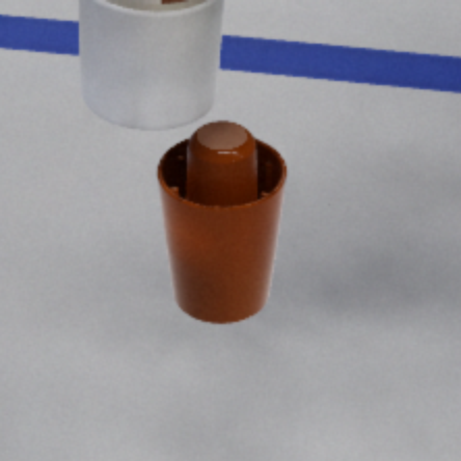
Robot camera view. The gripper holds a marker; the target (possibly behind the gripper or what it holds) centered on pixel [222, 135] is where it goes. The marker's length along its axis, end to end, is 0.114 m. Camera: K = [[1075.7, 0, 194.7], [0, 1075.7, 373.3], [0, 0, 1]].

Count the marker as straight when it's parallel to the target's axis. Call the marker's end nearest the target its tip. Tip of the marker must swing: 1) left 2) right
2
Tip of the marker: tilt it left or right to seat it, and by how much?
Right by 4°
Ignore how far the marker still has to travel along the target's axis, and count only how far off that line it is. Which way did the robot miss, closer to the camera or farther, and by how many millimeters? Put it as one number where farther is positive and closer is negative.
+1.9 mm
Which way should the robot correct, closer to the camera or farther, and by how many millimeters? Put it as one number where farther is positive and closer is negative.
-1.9 mm
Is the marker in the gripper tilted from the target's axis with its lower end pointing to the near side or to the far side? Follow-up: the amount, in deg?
0°
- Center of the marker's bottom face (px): (148, 92)
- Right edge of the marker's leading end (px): (216, 95)
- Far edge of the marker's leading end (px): (149, 56)
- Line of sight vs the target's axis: 56°
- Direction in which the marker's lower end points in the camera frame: [-0.06, 0.68, 0.73]
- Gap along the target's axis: 5.7 mm
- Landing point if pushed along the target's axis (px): (150, 129)
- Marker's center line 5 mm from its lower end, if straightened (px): (146, 58)
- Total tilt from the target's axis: 4°
